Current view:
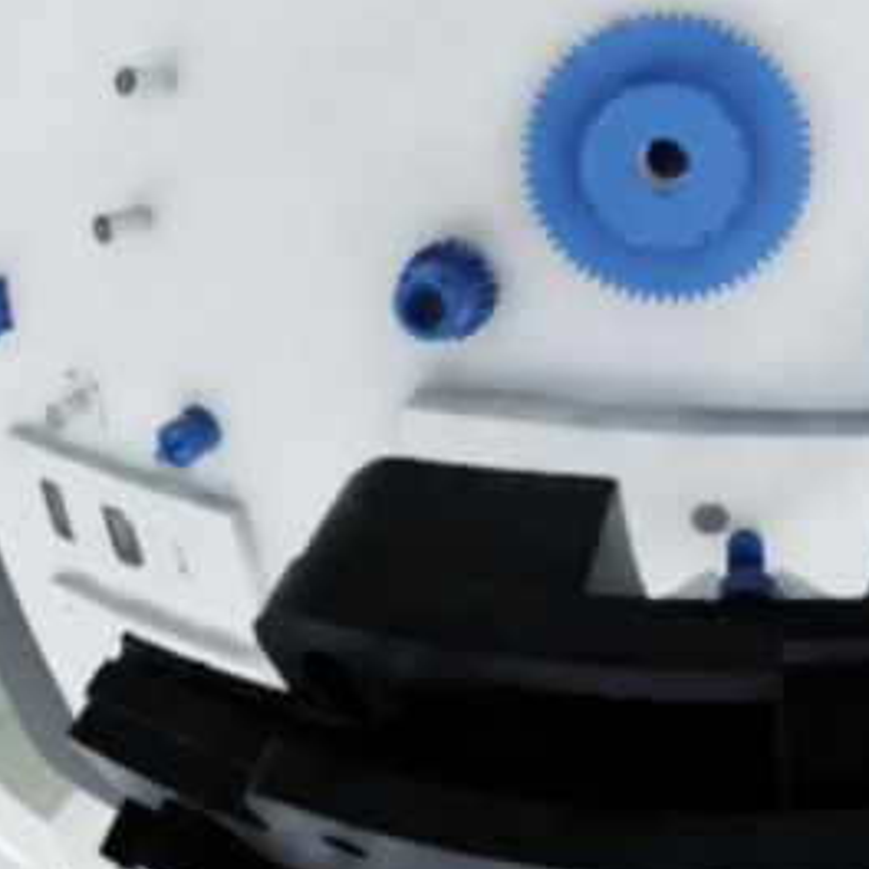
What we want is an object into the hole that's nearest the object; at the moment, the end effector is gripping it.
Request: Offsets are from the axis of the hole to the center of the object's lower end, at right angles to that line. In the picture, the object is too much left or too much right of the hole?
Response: Too much right
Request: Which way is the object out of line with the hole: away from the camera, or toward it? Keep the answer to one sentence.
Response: It is out of line away from the camera.
